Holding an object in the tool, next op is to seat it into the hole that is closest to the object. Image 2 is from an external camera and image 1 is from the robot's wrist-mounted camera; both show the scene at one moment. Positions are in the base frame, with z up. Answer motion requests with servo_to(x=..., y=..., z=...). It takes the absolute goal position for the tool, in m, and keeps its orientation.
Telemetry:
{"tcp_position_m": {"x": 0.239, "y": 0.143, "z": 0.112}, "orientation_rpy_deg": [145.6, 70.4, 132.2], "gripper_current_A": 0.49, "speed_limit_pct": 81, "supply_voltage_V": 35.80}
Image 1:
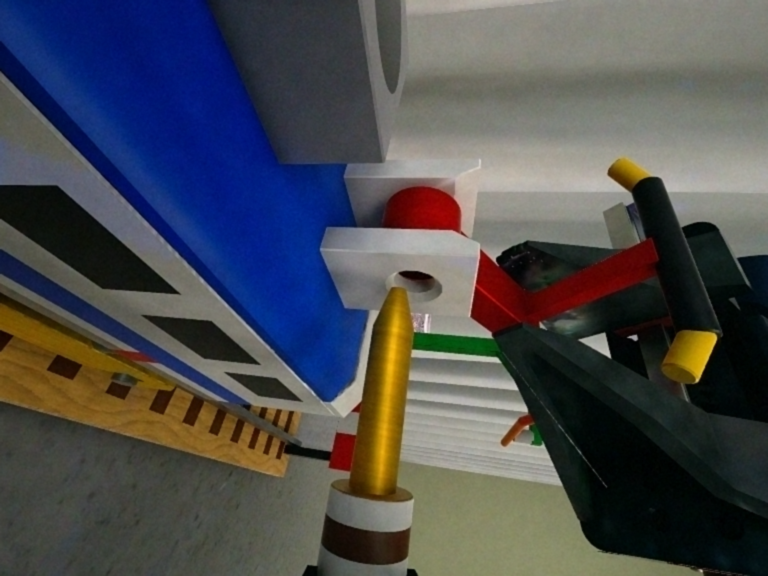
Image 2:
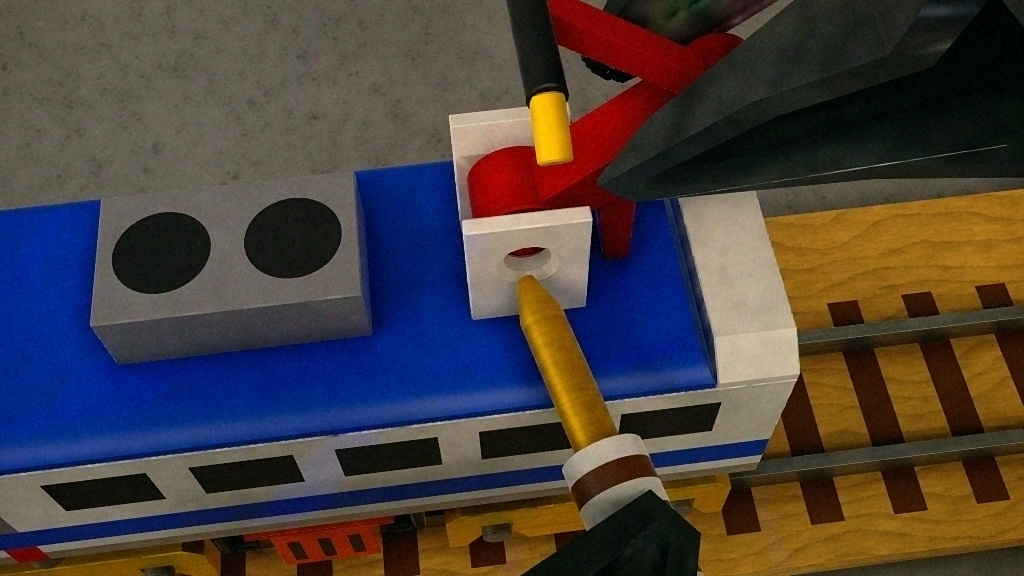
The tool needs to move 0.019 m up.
servo_to(x=0.239, y=0.143, z=0.131)
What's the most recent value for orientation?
[145.6, 70.4, 132.2]
